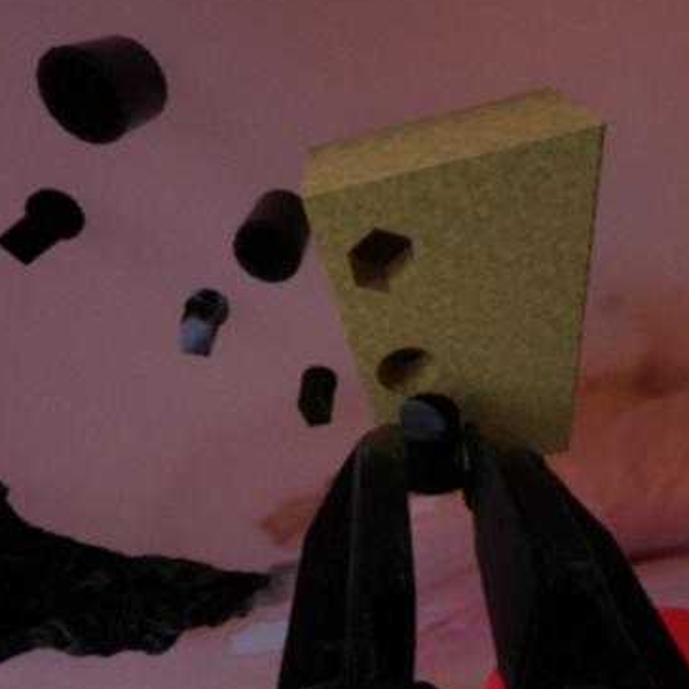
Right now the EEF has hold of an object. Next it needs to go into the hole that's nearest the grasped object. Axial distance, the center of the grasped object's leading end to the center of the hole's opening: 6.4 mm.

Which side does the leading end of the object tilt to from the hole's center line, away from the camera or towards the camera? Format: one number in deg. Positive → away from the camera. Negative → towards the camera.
-8
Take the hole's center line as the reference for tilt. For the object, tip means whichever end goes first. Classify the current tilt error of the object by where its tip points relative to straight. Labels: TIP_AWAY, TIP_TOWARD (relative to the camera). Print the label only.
TIP_TOWARD
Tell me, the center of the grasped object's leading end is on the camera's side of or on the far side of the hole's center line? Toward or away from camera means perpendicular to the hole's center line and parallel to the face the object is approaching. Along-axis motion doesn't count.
Far side
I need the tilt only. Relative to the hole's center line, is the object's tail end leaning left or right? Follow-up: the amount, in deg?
Left, 6°
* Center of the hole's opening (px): (407, 371)
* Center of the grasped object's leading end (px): (427, 403)
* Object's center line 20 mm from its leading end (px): (432, 481)
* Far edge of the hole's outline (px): (412, 393)
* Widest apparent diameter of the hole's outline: 63 px
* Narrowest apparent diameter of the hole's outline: 46 px
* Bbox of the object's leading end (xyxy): [400, 387, 455, 419]
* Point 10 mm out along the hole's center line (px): (412, 401)
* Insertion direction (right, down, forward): [-0.06, -0.66, 0.75]
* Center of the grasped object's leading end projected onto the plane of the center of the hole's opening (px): (424, 385)
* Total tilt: 11°
